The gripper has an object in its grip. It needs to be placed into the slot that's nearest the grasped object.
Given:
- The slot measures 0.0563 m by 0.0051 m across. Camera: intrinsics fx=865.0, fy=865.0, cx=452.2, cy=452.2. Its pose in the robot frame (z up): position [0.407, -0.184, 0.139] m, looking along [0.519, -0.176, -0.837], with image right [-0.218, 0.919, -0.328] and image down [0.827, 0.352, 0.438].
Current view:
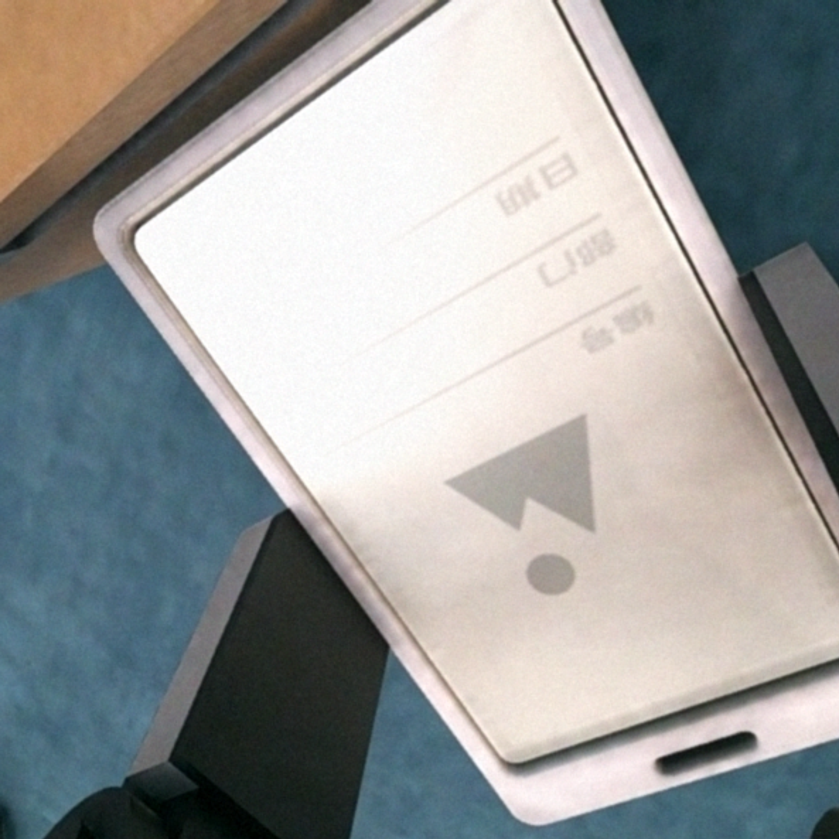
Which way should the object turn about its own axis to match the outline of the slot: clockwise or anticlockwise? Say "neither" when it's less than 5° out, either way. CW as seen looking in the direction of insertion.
Anticlockwise
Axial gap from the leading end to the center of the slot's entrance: 2.3 mm
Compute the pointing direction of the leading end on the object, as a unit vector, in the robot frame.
[-0.69, -0.72, 0.05]
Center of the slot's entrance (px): (169, 114)
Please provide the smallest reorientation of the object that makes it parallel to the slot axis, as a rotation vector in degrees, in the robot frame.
[2, -2, 0]
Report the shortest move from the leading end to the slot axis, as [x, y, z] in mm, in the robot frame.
[7.4, -7.2, 5.3]
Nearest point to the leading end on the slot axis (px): (183, 135)
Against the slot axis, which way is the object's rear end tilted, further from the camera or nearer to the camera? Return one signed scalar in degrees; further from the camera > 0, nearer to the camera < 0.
3
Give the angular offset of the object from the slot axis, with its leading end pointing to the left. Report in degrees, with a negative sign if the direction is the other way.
1
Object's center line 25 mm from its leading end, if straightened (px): (421, 298)
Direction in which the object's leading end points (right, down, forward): [-0.53, -0.81, -0.28]
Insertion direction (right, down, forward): [-0.51, -0.83, -0.23]
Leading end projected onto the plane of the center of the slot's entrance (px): (272, 48)
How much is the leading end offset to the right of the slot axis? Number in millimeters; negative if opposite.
11.6
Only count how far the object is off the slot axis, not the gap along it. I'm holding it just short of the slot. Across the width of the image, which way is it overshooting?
To the right.
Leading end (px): (285, 70)
